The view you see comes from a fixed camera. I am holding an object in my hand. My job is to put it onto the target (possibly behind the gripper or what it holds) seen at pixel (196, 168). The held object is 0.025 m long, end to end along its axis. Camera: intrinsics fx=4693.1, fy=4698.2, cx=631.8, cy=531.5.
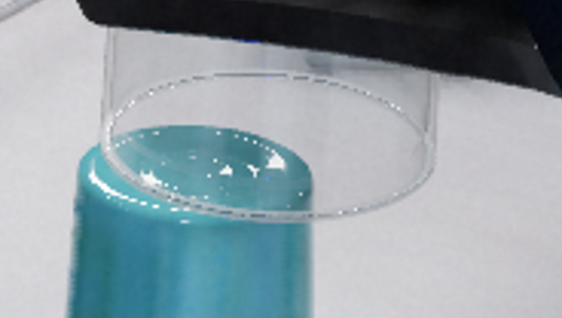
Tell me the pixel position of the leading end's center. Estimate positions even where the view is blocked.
(268, 147)

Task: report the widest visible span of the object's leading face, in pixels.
337 px

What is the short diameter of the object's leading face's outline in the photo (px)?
146 px

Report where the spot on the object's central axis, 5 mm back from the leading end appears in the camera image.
(272, 72)

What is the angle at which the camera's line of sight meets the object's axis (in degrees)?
64 degrees

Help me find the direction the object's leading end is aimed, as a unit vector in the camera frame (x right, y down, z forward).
[-0.09, 0.86, 0.50]

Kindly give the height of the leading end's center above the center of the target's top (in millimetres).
2 mm

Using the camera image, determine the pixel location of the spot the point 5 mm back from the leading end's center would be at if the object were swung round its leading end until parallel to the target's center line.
(272, 71)

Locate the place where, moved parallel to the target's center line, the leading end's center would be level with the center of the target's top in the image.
(267, 170)

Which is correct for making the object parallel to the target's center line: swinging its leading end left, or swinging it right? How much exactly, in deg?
0 degrees

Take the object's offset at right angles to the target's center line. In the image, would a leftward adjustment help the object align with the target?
Yes
